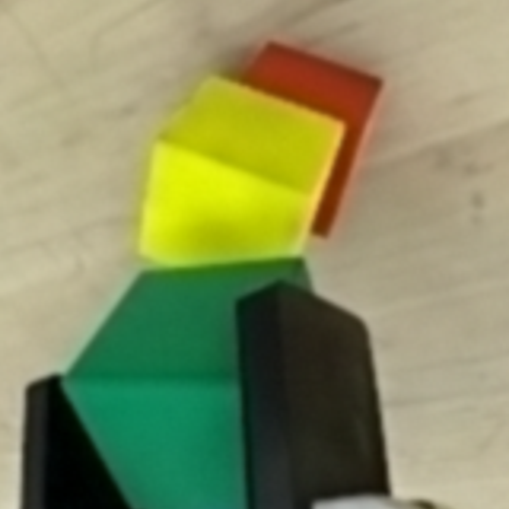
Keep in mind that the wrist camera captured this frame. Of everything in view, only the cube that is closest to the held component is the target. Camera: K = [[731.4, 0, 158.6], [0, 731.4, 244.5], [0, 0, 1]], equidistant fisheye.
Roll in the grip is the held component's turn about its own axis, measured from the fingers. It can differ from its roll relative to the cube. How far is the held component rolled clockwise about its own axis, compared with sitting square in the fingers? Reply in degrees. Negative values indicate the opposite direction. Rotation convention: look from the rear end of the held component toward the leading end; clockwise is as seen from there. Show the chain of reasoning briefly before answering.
Across its leading end, its midline runs from [168, 335] to [326, 327]
Square in the fingers, that would run from [181, 356] to [314, 304]
So it's rolled about 19° clockwise
=> +19

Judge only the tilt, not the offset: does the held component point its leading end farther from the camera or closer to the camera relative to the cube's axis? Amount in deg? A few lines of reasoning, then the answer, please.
If it were straight, the held component would be seen about 48° from end-on
It's seen about 44° from end-on
Its rear end leans 48 - 44 = 4° closer to the camera, so its leading end points farther from the camera
=> farther, 4°

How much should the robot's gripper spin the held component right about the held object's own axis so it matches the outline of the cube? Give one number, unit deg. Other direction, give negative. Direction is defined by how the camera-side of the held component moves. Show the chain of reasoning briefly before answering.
Across its leading end, its midline runs from [168, 335] to [326, 327]
Matched to the cube, that would run from [164, 299] to [324, 364]
So it's rolled about 32° left
=> +32

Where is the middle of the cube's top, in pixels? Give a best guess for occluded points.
[216, 228]

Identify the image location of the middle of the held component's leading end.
[243, 332]

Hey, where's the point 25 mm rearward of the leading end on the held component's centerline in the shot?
[190, 437]

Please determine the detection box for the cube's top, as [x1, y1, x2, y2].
[134, 137, 312, 311]

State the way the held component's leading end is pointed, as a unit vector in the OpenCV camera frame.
[0.39, -0.53, 0.75]

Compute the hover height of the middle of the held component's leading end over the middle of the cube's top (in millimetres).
17.8 mm

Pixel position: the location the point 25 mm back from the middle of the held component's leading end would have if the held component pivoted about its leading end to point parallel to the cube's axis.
[187, 443]

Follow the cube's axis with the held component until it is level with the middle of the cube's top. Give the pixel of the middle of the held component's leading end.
[274, 269]
